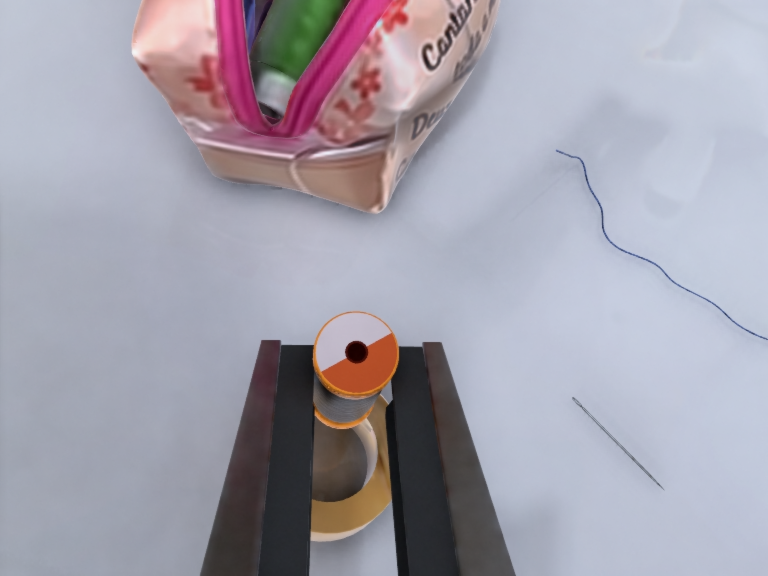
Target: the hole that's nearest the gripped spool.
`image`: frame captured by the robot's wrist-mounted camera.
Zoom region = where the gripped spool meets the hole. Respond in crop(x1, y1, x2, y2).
crop(190, 230, 480, 520)
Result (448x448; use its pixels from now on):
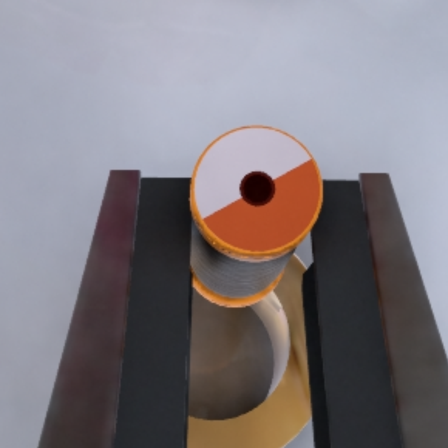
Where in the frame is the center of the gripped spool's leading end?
(234, 256)
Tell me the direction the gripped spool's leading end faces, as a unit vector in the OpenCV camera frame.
[-0.10, 0.28, 0.96]
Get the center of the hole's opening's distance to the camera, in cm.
23.8 cm
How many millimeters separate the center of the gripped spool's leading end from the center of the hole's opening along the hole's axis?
Hard to tell when looking along the axis: about 0 to 14 mm. A side view would help.
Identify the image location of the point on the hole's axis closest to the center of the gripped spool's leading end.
(218, 327)
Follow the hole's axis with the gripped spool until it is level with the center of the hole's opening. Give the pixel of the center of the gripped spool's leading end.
(228, 270)
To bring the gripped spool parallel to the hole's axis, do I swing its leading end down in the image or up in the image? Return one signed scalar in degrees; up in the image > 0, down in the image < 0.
-6
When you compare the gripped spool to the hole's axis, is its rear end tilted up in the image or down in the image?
Down
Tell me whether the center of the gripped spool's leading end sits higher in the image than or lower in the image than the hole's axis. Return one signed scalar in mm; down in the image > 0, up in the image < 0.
-12
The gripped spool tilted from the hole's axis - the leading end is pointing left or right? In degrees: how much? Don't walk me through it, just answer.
3° right
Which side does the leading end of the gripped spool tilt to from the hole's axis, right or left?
Right
